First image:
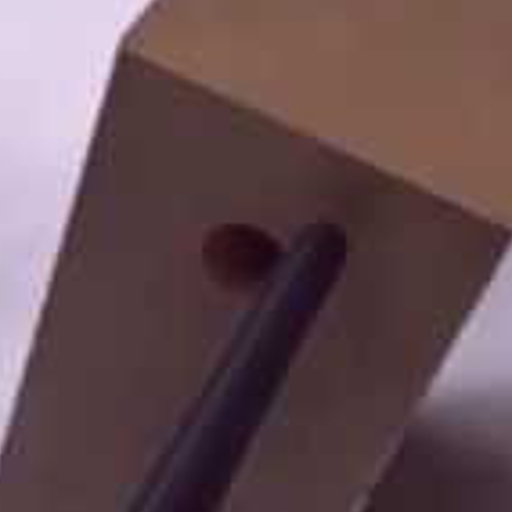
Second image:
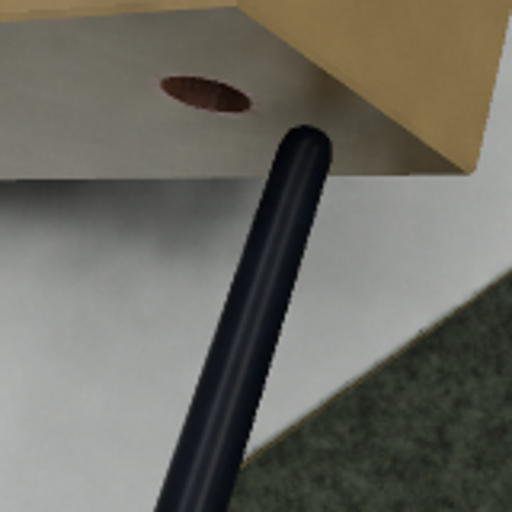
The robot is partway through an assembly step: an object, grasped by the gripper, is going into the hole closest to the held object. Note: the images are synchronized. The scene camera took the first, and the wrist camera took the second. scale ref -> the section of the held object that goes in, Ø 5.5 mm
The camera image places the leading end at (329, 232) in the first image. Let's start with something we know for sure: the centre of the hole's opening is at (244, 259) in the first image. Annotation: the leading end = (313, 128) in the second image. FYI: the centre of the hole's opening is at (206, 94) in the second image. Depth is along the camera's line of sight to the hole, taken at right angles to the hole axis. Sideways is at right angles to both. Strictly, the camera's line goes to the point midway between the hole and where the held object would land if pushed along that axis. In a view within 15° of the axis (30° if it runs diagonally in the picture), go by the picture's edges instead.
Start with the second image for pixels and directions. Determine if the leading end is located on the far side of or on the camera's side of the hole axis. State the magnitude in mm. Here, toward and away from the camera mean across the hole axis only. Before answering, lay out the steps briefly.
The second image: leading end at (313, 128), hole at (206, 94)
The first image: leading end at (329, 232), hole at (244, 259)
Let g be the gap along the axis, d the offset away from the second image's camera, and s the offset to the right in the second image
s ≈ 8.7 mm
In the second image it looks 0.6 mm out along the axis: 0.95 g + 0.31 d - 0.01 s = 0.6
In the first image it looks 4.7 mm across the axis (right is positive): 0.82 d + 0.57 s = 4.7
Solving: g = 0.8 mm, d = -0.3 mm
=> camera's side, 0.3 mm
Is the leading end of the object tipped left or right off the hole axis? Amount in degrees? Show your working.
Leading end at (313, 128)
20 mm back along its center line: (236, 369)
If it were straight, that would be at (257, 373)
The difference has a component of 21.2 px left
At about 12.94 px/mm, that's 21.2 / 12.94 = 1.6 mm
Its rear end leans asin(1.6 / 20) = 5° that way, so its leading end points right
=> right, 5°
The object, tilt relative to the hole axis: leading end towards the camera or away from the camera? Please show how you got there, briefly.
If it were straight, the object would be seen about 72° from end-on
It's seen about 73° from end-on
Its rear end leans 73 - 72 = 1° away from the camera, so its leading end points towards the camera
=> towards
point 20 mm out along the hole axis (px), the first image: (152, 423)
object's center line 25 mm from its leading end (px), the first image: (201, 464)
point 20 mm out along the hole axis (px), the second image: (149, 338)
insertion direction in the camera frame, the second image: [0.22, -0.97, 0.12]
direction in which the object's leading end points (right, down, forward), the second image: [0.30, -0.95, 0.09]
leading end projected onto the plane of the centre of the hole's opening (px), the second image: (315, 118)
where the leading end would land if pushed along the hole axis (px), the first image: (332, 226)
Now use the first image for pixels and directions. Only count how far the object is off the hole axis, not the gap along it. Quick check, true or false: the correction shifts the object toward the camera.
False
